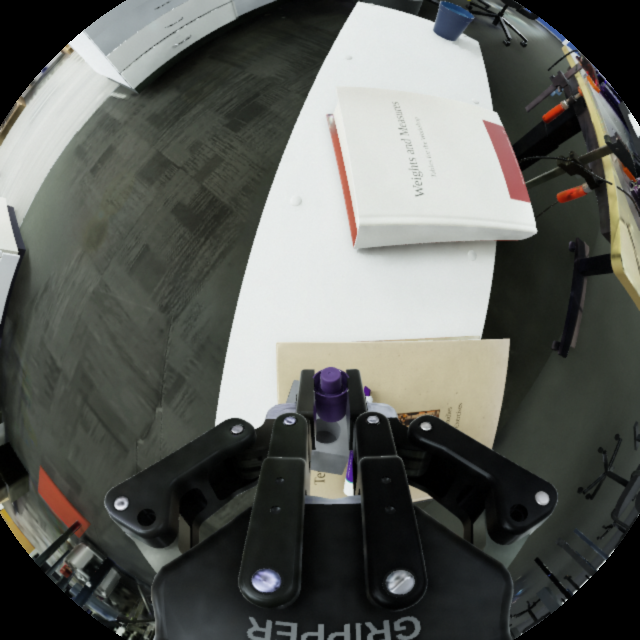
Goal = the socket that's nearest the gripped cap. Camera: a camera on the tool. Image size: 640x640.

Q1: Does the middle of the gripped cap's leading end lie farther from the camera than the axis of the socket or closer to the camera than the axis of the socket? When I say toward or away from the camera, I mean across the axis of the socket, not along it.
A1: Closer
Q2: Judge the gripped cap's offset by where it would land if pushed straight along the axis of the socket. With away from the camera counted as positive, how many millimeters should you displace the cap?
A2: 5.4 mm
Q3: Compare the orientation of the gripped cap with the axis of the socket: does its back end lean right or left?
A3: Left
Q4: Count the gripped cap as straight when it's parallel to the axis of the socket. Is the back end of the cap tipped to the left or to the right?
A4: left
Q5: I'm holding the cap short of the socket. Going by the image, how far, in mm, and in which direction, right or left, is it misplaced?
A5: 1.5 mm, right
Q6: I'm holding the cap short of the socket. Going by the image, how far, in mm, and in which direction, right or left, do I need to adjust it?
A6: 1.5 mm, left
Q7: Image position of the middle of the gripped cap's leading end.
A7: (331, 410)
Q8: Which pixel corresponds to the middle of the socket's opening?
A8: (325, 430)
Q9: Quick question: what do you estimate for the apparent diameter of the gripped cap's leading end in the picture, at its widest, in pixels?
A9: 30
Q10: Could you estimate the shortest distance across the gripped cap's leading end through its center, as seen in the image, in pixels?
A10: 24
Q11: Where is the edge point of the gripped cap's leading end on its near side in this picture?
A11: (329, 422)
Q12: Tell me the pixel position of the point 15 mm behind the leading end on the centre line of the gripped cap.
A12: (331, 392)
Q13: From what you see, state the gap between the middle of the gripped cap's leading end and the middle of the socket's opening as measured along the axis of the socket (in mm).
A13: 30.8
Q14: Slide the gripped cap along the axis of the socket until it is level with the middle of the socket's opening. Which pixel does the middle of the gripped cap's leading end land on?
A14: (326, 437)
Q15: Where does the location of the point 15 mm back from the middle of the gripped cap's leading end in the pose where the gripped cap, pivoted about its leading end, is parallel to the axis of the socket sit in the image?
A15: (334, 392)
